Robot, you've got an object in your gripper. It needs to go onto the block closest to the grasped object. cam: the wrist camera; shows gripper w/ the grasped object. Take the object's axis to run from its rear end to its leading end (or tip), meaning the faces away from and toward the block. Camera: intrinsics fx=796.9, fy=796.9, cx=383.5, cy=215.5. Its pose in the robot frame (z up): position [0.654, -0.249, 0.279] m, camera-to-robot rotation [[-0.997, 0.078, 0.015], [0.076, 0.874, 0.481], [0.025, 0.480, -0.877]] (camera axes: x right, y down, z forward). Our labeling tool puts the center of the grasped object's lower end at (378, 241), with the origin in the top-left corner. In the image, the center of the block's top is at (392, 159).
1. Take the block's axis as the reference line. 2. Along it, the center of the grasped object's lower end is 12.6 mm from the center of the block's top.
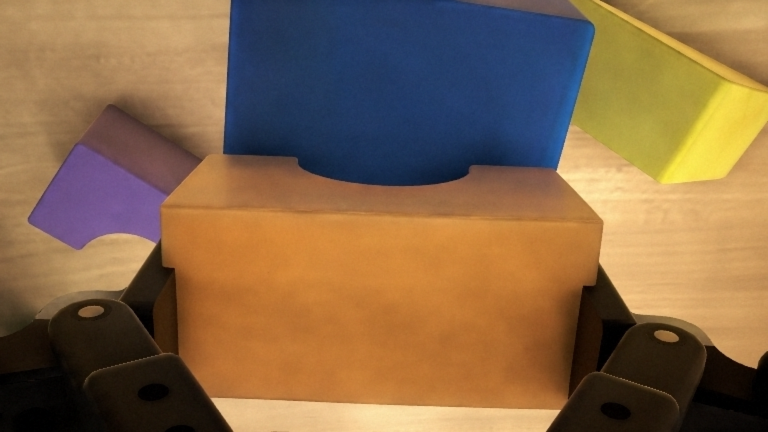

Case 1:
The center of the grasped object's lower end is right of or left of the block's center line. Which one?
left

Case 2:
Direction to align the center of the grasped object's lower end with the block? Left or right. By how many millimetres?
right, 4.3 mm

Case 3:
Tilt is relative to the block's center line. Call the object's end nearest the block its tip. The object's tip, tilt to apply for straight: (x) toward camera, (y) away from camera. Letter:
x

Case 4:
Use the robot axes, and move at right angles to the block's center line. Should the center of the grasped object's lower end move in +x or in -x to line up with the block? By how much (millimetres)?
-x, 4.6 mm

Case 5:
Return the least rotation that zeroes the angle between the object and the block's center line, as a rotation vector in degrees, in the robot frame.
[-12, 0, 0]

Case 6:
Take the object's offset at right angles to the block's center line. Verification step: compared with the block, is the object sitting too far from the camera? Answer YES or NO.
YES

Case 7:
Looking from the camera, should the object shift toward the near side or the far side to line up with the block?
Near side

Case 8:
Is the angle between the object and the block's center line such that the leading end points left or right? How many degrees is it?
0°

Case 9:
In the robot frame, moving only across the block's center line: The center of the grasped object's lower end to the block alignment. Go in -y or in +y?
-y

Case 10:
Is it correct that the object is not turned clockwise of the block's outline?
Yes

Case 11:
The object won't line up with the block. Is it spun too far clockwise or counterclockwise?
It's spun 5° too far counterclockwise.

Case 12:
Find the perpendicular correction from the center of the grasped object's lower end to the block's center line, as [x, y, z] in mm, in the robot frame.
[-4.6, -14.1, 0.0]
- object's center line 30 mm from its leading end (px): (379, 293)
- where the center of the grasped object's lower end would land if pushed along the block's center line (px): (377, 214)
